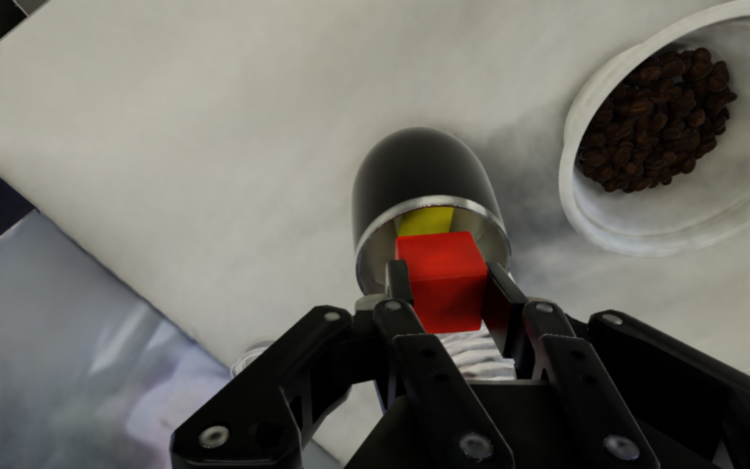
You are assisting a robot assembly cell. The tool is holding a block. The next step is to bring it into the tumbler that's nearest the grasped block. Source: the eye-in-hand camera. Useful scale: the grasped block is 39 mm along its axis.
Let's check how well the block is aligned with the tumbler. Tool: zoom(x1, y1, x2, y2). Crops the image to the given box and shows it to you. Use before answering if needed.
zoom(270, 90, 590, 410)
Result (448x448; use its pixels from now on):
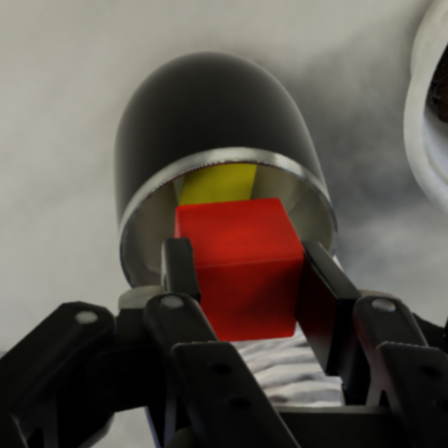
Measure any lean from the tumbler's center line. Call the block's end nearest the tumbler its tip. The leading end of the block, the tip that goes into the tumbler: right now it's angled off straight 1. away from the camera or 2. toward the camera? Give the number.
1
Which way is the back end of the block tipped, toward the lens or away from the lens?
Toward the lens
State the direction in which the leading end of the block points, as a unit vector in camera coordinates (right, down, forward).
[-0.01, -0.53, 0.85]
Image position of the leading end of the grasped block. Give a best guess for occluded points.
[224, 235]
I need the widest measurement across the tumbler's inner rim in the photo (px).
211 px
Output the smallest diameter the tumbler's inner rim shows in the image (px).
159 px
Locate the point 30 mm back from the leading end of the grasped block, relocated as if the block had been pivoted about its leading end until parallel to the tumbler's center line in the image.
[236, 297]
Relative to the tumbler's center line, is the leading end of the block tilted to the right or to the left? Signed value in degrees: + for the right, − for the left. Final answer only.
-1
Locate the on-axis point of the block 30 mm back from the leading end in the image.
[236, 293]
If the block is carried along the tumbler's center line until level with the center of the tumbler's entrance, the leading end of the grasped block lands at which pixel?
[222, 227]
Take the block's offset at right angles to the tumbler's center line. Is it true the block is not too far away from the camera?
Yes
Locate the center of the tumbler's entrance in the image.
[228, 251]
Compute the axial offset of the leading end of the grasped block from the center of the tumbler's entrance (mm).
4.7 mm
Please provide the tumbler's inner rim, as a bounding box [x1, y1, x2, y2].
[124, 162, 333, 323]
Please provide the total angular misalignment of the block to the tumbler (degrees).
3°
